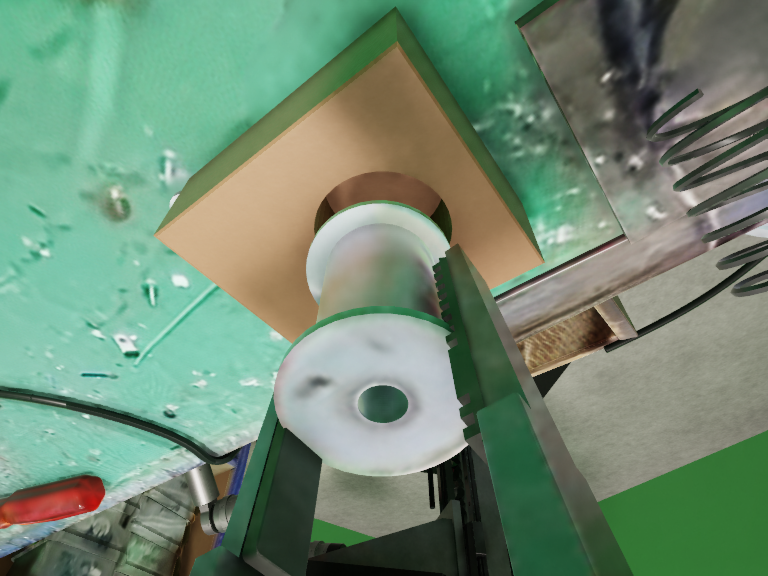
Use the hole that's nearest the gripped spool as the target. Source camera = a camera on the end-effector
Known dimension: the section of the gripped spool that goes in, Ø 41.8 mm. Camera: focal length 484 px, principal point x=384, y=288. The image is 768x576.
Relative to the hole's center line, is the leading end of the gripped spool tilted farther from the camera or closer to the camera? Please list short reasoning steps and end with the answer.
If it were straight, the gripped spool would be seen about 39° from end-on
It's seen about 27° from end-on
Its back end leans 39 - 27 = 12° closer to the camera, so its leading end points farther from the camera
Final answer: farther

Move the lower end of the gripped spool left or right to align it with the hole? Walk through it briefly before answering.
Leading end at x=380, y=269, hole at x=383, y=233
Gap along the axis ≈ 17.6 mm
Pushed straight in, it lands at x=381, y=234
Its miss has a component of 2.0 px left
Scale that way ≈ 3.17 px/mm
Offset = 2.0 / 3.17 = 0.6 mm
Final answer: right

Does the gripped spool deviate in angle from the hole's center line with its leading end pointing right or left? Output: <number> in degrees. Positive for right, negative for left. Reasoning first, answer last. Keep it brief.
Leading end at x=380, y=269
50 mm back along its center line: x=380, y=386
If it were straight, that would be at x=376, y=420
The difference has a component of 2.7 px right
At about 4.9 px/mm, that's 2.7 / 4.9 = 0.6 mm
Its back end leans asin(0.6 / 50) = 1° that way, so its leading end points left
Final answer: -1

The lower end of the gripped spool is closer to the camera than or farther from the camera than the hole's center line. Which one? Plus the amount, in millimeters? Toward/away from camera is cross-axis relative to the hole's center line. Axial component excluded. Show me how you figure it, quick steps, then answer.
Leading end at x=380, y=269, hole at x=383, y=233
Gap along the axis ≈ 17.6 mm
Pushed straight in, it lands at x=381, y=234
Its miss has a component of 0.7 px farther from the camera
Scale that way ≈ 2.61 px/mm
Offset = 0.7 / 2.61 = 0.3 mm
Final answer: farther, 0.3 mm

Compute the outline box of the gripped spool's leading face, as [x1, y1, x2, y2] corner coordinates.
[307, 200, 453, 329]

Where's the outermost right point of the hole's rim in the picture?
x=451, y=235

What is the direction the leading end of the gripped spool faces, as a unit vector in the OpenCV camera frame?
[-0.01, -0.49, 0.87]

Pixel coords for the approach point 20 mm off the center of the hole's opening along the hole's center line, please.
x=382, y=274

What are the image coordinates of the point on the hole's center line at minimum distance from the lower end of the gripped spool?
x=382, y=269
